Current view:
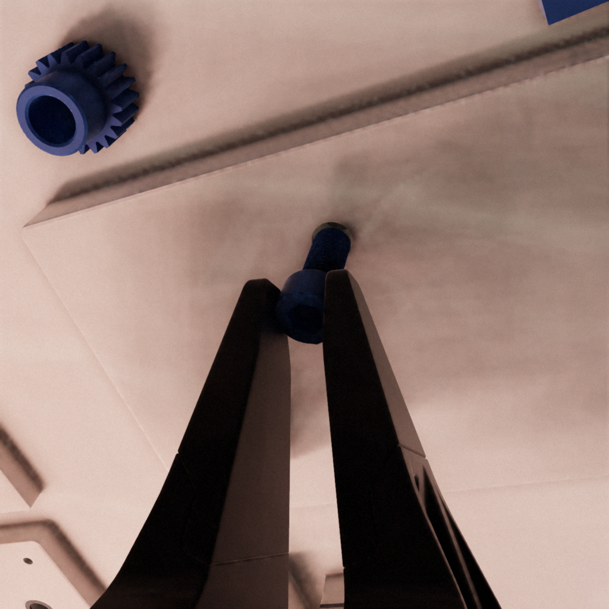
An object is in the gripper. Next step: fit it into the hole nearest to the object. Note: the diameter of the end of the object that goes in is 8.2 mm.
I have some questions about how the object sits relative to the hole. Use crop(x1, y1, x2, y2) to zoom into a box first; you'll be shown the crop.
crop(270, 180, 410, 320)
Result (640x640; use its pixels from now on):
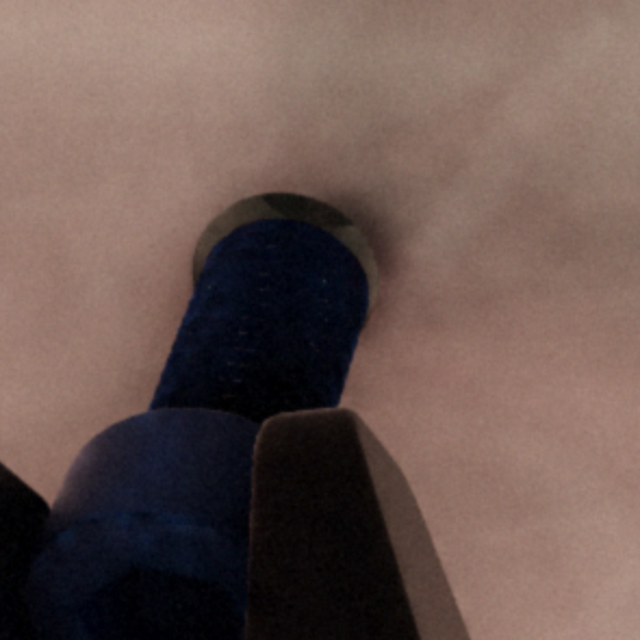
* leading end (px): (287, 285)
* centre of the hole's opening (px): (285, 278)
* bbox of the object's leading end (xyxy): [205, 212, 369, 356]
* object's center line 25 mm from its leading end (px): (174, 594)
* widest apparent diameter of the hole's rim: 184 px
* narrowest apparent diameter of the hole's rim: 160 px
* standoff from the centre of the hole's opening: 1 mm
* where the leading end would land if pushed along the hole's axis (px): (289, 276)
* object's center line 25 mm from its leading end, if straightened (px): (199, 568)
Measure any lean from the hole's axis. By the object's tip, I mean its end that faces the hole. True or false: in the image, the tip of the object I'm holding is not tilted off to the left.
True
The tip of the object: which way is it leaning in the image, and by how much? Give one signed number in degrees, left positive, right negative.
-2°
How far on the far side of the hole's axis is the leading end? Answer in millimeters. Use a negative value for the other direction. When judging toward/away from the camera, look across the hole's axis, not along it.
0
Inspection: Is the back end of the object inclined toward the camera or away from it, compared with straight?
The back end is inclined 4° away from the camera.
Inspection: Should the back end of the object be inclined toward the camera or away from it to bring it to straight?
The back end should be inclined 4° toward the camera.
